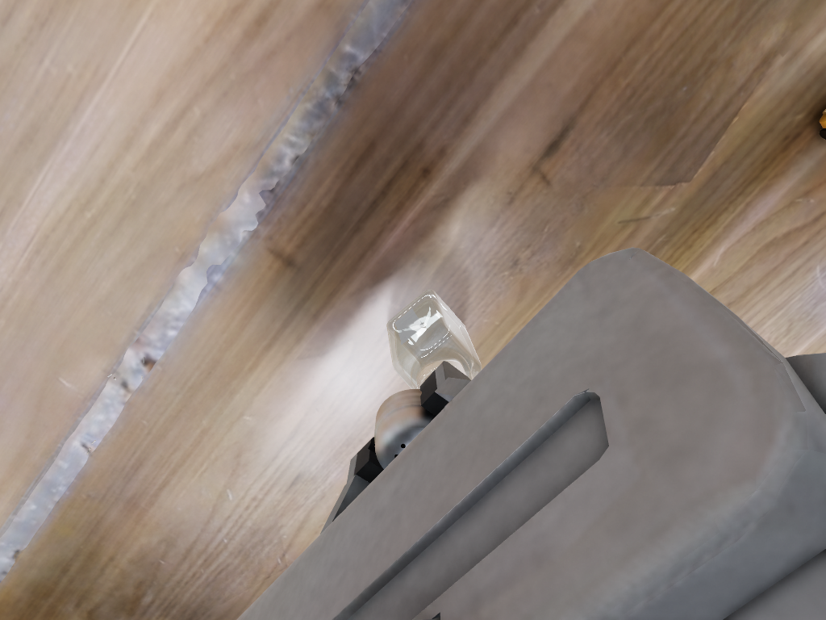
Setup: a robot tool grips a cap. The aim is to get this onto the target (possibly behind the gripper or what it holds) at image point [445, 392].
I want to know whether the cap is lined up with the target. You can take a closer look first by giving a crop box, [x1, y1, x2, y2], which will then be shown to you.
[300, 280, 520, 500]
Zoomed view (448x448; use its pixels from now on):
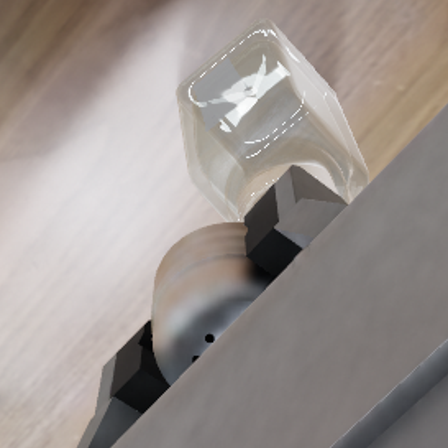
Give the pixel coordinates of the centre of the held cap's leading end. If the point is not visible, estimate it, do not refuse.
[232, 290]
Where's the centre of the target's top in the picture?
[295, 229]
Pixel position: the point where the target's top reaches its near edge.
[283, 171]
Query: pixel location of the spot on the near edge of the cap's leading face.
[216, 223]
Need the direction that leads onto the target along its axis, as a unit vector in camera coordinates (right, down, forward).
[-0.07, -0.31, 0.95]
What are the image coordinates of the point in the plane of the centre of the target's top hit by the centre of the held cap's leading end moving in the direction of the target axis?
[224, 235]
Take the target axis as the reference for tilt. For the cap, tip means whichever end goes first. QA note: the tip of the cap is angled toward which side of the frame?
Right
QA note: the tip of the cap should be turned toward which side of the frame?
Left
